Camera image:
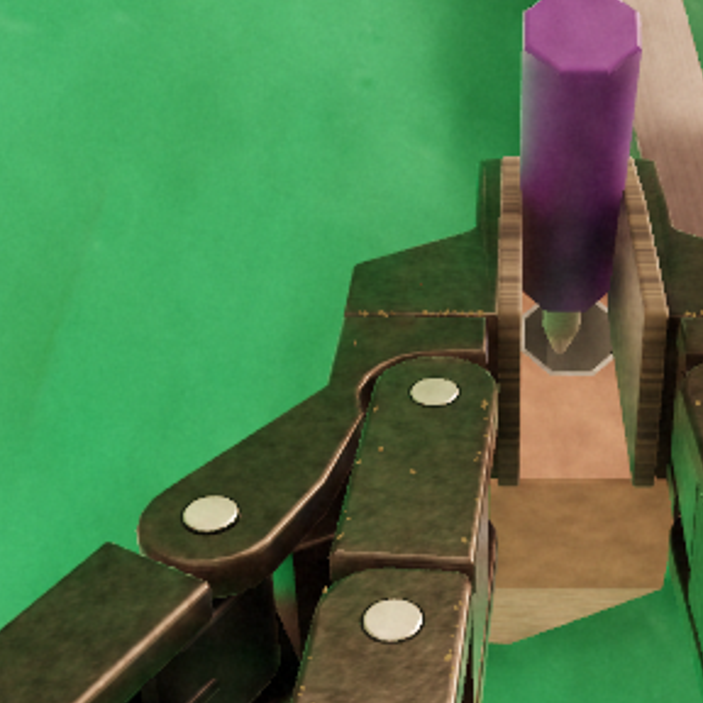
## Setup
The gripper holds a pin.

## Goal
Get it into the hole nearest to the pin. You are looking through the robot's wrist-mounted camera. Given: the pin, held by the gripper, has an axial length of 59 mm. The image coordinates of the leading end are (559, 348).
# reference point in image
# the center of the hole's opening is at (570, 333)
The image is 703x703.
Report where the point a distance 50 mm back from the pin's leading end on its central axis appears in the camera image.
(577, 89)
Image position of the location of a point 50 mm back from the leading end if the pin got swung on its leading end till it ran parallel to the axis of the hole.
(578, 57)
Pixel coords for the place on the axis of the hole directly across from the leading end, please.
(574, 281)
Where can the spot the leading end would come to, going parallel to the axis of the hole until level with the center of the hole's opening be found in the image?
(556, 399)
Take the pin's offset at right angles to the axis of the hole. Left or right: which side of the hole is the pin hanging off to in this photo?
left
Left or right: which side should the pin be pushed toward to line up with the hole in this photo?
right
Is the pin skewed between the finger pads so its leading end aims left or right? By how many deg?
0.0 deg
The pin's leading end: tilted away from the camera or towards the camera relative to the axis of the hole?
away
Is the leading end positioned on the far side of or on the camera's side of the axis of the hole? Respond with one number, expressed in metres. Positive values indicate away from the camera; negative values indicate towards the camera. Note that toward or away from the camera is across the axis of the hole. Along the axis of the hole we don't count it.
-0.0109
